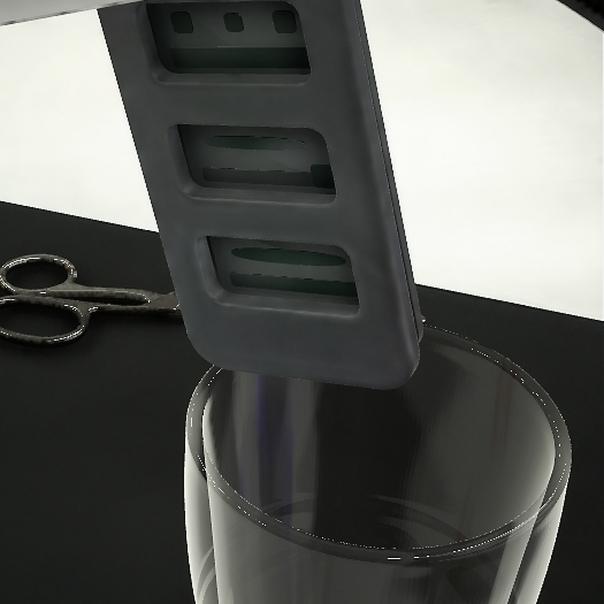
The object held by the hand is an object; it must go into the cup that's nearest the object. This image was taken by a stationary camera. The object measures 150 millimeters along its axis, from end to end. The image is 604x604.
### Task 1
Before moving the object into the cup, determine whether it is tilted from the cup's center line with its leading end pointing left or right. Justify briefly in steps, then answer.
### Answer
Leading end at (306, 374)
50 mm back along its center line: (253, 152)
If it were straight, that would be at (319, 153)
The difference has a component of 66.2 px left
At about 5.52 px/mm, that's 66.2 / 5.52 = 12.0 mm
Its upper end leans asin(12.0 / 50) = 14° that way, so its leading end points right
So: Right

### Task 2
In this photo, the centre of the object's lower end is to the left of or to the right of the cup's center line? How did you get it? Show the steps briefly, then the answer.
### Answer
Leading end at (306, 374), cup at (378, 427)
Gap along the axis ≈ 14.7 mm
Pushed straight in, it lands at (303, 432)
Its miss has a component of 74.5 px left
Scale that way ≈ 4.95 px/mm
Offset = 74.5 / 4.95 = 15.1 mm
So: Left

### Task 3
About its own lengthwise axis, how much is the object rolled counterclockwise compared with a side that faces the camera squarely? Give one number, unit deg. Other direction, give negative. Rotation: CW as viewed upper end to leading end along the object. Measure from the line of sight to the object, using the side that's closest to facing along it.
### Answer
-34

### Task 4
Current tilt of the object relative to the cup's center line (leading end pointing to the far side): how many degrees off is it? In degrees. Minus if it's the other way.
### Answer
-2

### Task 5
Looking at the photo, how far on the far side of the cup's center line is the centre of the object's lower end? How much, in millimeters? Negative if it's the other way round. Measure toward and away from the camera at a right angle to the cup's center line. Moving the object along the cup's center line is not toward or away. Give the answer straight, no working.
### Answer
-3.6

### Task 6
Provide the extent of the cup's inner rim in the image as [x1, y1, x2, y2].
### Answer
[203, 326, 557, 546]

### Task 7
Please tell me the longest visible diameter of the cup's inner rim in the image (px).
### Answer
355 px

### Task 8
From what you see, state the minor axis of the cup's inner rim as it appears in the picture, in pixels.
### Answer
220 px

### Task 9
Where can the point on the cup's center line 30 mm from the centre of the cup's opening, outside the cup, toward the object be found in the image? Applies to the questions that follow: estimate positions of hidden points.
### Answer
(389, 306)

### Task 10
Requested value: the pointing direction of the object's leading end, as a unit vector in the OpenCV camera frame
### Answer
[0.24, 0.82, 0.51]

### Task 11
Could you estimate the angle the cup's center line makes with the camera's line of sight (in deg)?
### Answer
51°

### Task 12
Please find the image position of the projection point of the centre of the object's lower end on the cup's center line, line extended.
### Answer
(383, 369)
